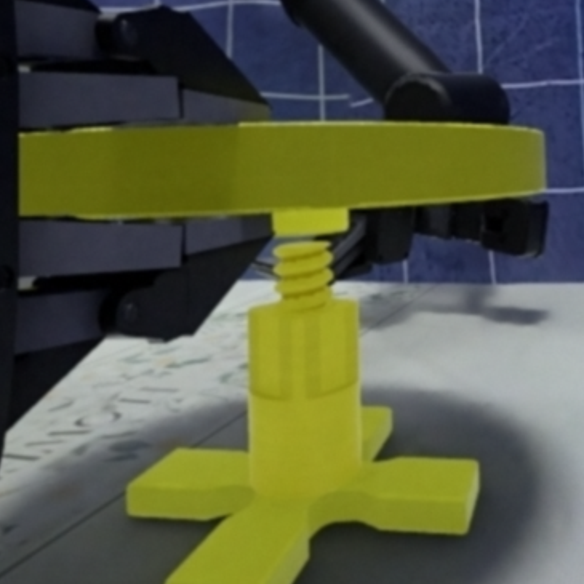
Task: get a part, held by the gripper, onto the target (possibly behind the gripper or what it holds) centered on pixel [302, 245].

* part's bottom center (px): [293, 231]
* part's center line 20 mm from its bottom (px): [291, 179]
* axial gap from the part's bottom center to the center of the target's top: 5.5 mm
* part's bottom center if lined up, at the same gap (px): [302, 230]
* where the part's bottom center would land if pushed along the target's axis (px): [293, 246]
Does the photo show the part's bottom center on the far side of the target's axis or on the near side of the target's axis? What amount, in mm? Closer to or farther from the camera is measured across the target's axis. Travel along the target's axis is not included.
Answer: Unclear from this view: probably between 19.0 mm to the near side and 3.0 mm to the far side. I'd look again from closer, or from another side.
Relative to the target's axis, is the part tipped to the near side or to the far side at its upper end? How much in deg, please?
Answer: 1° to the far side
